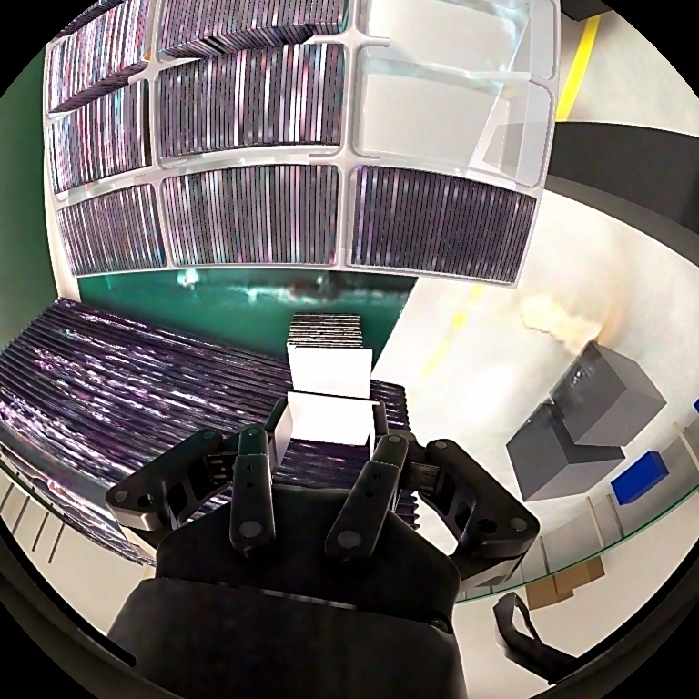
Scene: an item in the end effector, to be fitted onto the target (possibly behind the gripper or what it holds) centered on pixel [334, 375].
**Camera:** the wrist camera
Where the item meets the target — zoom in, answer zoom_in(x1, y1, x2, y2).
zoom_in(270, 330, 420, 480)
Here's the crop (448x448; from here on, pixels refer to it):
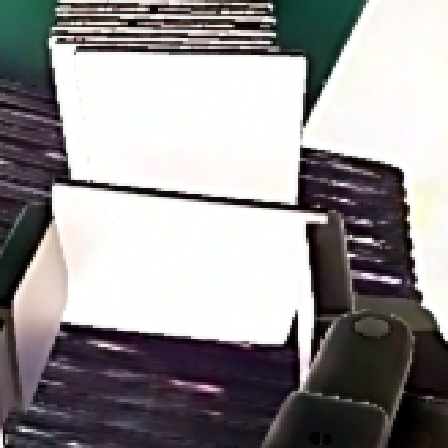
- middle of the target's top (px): [191, 136]
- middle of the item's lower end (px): [180, 265]
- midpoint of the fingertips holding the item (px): [182, 251]
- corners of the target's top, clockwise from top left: [70, 50], [308, 55], [297, 209], [93, 203]
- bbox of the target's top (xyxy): [70, 50, 308, 209]
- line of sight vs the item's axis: 55°
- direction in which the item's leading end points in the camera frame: [0.03, -0.66, 0.75]
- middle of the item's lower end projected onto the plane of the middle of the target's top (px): [193, 139]

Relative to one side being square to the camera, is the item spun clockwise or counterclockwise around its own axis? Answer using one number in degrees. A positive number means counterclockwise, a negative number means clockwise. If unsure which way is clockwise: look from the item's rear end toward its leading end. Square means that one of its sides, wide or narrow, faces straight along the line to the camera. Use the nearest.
-2

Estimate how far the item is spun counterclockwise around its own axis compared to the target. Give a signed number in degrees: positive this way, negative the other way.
-8

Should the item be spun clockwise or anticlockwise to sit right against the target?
anticlockwise

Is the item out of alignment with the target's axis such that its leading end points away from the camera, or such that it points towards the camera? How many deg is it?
4° towards

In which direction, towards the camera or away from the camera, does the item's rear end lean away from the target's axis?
away

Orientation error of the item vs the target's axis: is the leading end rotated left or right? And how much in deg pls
1° left

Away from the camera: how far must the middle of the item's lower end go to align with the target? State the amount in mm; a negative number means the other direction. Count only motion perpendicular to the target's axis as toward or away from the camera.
-1.0
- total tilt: 4°
